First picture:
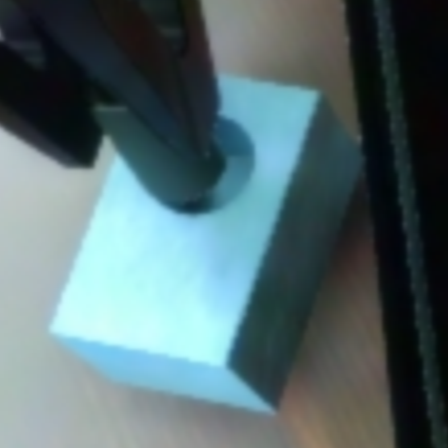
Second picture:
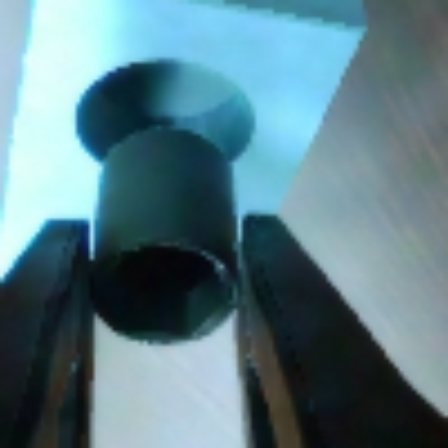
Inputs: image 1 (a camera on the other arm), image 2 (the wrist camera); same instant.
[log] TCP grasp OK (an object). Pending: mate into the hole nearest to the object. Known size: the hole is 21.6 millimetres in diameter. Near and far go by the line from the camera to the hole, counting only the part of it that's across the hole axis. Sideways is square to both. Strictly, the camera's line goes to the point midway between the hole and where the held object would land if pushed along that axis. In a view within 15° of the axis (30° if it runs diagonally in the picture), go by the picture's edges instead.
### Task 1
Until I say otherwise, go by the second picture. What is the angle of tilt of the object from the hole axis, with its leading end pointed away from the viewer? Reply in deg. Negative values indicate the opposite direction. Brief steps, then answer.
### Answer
Leading end at (167, 179)
10 mm back along its center line: (165, 235)
If it were straight, that would be at (165, 248)
The difference has a component of 11.5 px toward the viewer
At about 5.3 px/mm, that's 11.5 / 5.3 = 2.2 mm
Its rear end leans asin(2.2 / 10) = 13° that way, so its leading end points away from the viewer
Answer: 13

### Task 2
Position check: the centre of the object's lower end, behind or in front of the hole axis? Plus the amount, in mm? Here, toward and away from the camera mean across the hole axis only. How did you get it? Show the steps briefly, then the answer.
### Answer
The second picture: leading end at (167, 179), hole at (165, 125)
The first picture: leading end at (185, 173), hole at (200, 164)
Let g be the gap along the axis, d the offset away from the second picture's camera, and s the offset to the right in the second picture
s ≈ 0.4 mm
In the second picture it looks 6.5 mm out along the axis: 0.73 g + 0.68 d = 6.5
In the first picture it looks 0.3 mm out along the axis: 0.73 g - 0.5 d - 0.46 s = 0.3
Solving: g = 4.2 mm, d = 5.1 mm
Answer: behind, 5.1 mm
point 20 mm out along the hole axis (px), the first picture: (132, 84)
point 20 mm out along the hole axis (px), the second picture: (161, 266)
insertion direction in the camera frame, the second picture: [0.01, -0.71, 0.71]
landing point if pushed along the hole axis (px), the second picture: (167, 153)
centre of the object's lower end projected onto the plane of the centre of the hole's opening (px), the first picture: (199, 188)

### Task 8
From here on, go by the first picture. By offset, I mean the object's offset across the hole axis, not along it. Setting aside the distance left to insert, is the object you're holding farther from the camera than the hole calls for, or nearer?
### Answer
Nearer

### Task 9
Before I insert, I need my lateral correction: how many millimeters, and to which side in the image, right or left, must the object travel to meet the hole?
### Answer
3.1 mm, right

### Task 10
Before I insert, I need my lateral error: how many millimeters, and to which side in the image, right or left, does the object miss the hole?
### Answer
3.1 mm, left
